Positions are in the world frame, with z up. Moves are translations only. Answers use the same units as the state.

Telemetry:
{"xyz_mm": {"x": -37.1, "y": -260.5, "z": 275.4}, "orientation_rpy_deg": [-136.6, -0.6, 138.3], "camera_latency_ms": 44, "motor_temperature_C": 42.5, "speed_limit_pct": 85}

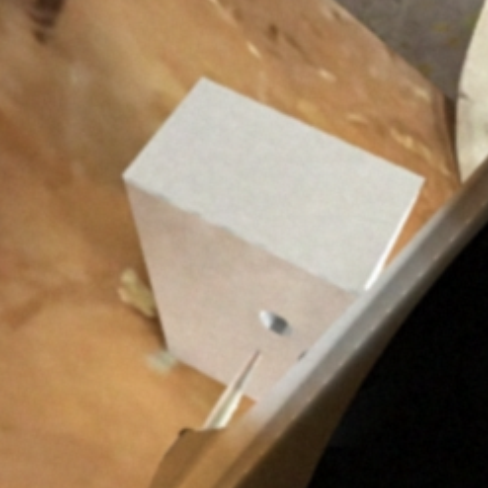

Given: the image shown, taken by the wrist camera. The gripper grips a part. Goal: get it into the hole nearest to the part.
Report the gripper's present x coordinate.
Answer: -37.1 mm
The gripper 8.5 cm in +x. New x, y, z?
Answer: {"x": 47.9, "y": -260.5, "z": 275.4}
